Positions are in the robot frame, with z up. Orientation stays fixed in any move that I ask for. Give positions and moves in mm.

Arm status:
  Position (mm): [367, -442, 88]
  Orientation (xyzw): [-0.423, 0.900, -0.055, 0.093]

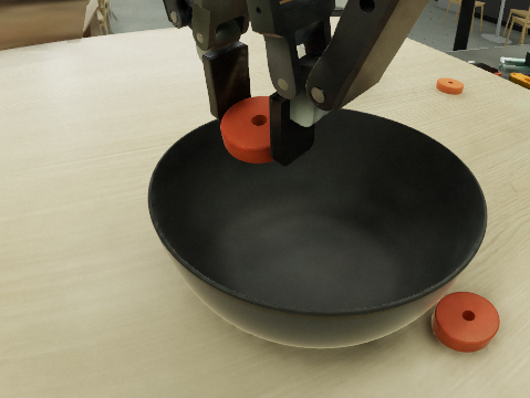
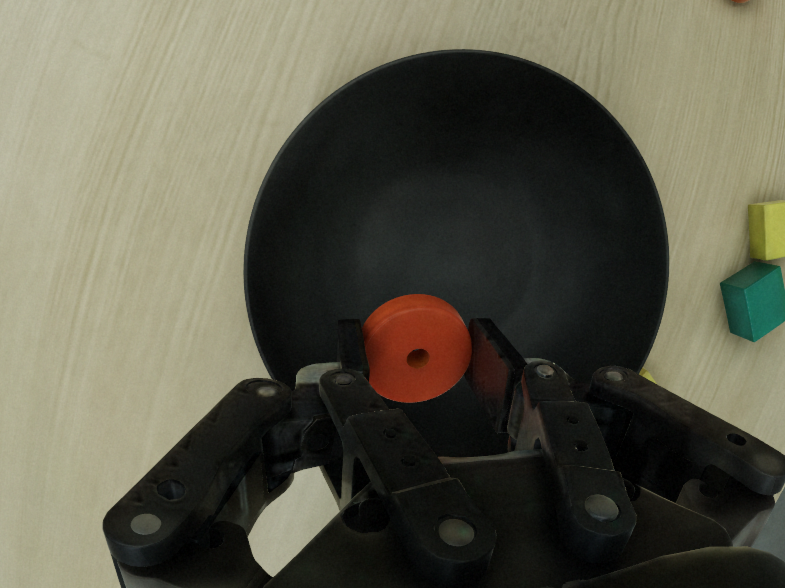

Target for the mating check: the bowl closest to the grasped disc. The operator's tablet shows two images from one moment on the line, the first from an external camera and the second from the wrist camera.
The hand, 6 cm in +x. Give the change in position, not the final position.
[60, 0, 0]
